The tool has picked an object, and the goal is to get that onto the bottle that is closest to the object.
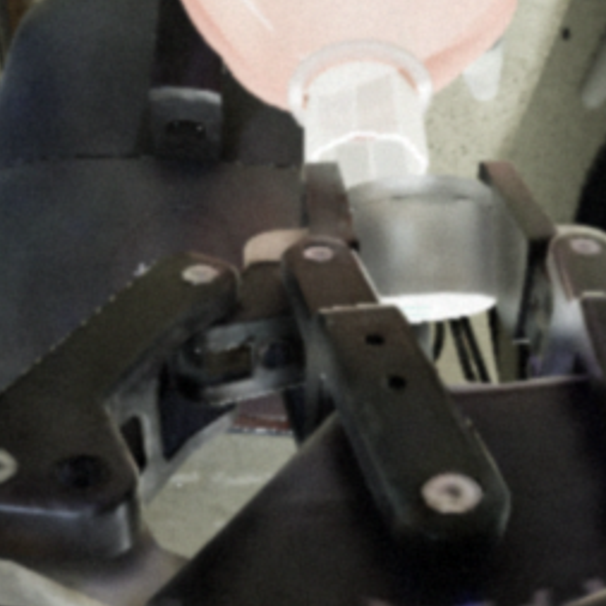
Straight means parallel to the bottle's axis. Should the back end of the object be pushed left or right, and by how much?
Right, 3°

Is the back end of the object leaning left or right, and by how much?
Left, 3°

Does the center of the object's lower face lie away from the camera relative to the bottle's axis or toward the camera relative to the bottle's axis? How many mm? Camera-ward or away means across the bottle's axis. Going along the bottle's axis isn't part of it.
toward, 0.7 mm

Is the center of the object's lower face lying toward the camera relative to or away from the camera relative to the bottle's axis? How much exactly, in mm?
toward, 0.7 mm

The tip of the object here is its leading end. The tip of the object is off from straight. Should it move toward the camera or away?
away

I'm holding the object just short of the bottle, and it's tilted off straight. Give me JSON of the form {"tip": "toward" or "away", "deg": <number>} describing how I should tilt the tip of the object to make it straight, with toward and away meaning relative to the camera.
{"tip": "away", "deg": 20}

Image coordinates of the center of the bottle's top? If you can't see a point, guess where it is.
(366, 172)

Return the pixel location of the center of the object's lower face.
(413, 197)

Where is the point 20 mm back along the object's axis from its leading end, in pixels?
(419, 295)

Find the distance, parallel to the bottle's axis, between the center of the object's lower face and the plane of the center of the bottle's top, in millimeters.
8.5 mm

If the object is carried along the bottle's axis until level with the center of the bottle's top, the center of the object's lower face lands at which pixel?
(409, 165)
